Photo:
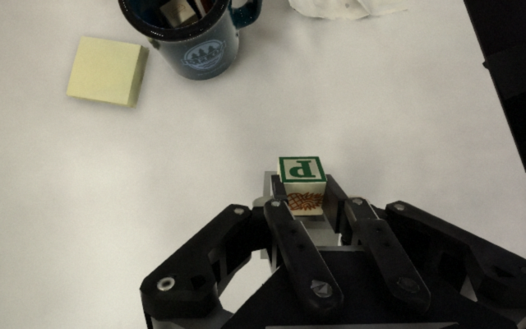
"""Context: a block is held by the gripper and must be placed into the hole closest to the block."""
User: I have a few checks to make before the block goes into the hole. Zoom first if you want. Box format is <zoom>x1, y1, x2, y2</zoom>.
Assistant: <zoom>260, 150, 360, 250</zoom>
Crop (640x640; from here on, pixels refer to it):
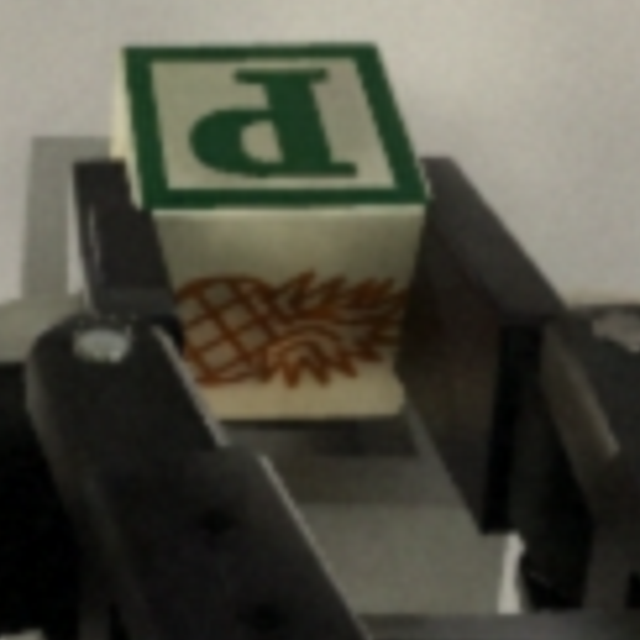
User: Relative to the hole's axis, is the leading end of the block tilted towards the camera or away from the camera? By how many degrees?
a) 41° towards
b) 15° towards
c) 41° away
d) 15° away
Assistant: d
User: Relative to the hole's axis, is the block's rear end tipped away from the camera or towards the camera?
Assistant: Towards
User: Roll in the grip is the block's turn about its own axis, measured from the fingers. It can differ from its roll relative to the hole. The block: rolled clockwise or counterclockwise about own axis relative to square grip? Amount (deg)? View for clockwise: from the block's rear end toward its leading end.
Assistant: 1° clockwise
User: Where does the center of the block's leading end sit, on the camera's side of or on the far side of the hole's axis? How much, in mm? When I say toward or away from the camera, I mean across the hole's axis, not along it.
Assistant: 1.7 mm to the camera's side
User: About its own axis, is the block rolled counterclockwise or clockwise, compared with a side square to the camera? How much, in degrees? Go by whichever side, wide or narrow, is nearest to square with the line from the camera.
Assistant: 12° counterclockwise
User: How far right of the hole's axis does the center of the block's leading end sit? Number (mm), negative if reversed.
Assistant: -0.7
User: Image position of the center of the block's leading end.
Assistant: [244, 326]
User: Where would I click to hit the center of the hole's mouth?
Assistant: [247, 375]
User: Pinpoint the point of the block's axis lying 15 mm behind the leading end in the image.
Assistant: [255, 226]
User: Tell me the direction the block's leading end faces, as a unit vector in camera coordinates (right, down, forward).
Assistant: [0.00, 0.81, 0.58]
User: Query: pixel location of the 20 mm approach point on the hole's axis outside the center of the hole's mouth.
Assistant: [257, 219]
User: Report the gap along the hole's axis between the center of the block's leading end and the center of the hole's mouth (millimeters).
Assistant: 7.2
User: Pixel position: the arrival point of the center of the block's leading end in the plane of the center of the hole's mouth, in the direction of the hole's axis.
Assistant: [241, 381]
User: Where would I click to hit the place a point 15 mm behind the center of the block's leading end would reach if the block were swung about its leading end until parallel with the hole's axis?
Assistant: [251, 207]
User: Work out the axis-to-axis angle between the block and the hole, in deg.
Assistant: 15
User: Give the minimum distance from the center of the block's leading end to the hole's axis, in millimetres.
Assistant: 1.8
